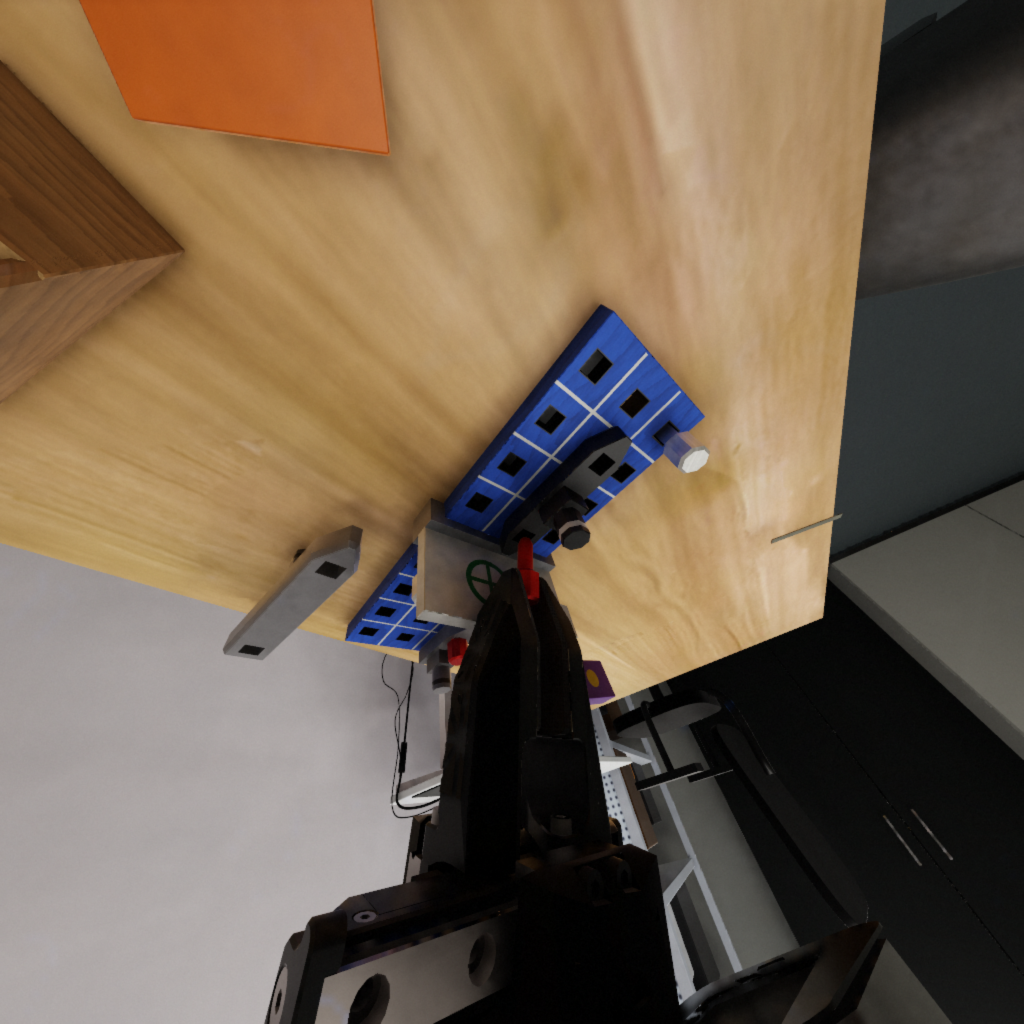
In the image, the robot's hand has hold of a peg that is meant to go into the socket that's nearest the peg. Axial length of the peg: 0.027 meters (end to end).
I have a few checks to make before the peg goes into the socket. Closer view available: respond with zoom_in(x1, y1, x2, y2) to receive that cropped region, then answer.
zoom_in(490, 500, 590, 600)
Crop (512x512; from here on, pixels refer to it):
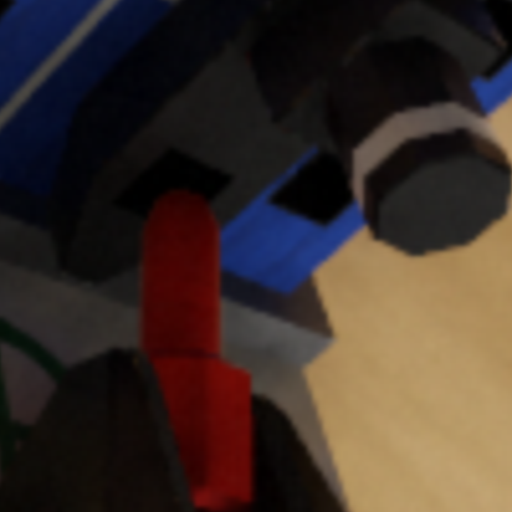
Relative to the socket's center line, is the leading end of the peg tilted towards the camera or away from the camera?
Towards
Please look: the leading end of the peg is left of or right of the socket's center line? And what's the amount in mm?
Right, 0.4 mm
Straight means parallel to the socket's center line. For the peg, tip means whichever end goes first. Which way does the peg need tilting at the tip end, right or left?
Left
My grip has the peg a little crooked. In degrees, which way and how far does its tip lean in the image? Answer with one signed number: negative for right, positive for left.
-15.1°
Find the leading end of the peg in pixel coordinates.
(181, 200)
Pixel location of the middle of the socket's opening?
(173, 190)
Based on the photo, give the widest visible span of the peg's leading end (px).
63 px
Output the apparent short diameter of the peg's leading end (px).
29 px
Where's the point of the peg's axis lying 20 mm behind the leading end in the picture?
(179, 434)
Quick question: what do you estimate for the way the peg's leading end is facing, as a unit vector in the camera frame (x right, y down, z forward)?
[0.03, -0.84, 0.54]
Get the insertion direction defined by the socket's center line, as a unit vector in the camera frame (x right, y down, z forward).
[-0.19, -0.67, 0.72]
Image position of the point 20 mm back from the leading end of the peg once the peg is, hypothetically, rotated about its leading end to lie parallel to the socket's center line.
(240, 398)
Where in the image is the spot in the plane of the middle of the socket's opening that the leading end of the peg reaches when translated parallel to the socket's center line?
(177, 186)
